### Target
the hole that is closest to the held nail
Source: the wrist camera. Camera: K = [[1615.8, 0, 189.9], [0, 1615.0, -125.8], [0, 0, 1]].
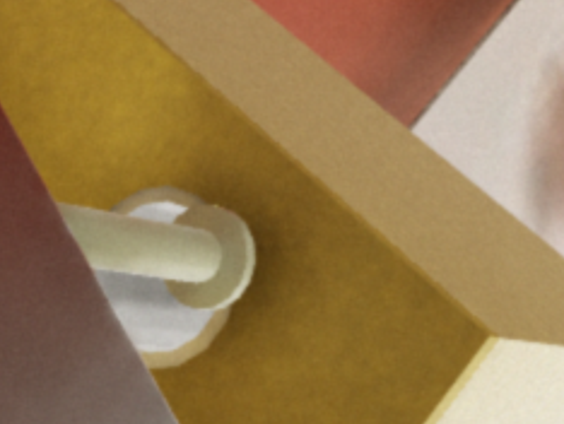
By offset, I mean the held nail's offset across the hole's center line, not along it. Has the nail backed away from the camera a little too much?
No

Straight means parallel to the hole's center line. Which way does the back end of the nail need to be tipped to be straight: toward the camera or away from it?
The back end needs to be tipped toward the camera.

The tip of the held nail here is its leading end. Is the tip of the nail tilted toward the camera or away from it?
toward

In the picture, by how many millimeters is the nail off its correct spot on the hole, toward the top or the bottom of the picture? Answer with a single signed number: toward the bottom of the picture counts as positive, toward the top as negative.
-1.6 mm
